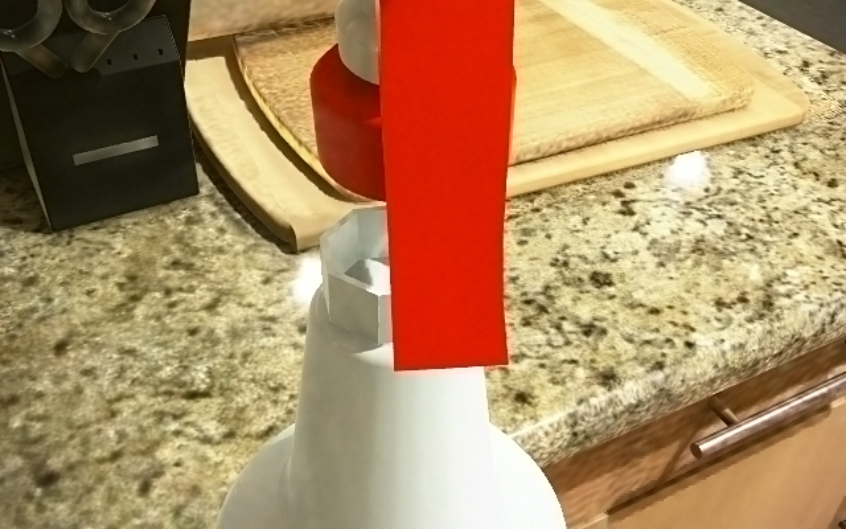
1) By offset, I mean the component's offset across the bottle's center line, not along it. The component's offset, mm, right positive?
3 mm

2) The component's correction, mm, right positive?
-3 mm

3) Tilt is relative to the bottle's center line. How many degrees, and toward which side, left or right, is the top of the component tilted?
2 degrees, left

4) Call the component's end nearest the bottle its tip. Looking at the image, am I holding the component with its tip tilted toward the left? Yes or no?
No

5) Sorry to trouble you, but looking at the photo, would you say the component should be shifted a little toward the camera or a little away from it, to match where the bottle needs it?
toward

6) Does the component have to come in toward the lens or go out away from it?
in

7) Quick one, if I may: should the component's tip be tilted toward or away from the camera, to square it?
Toward
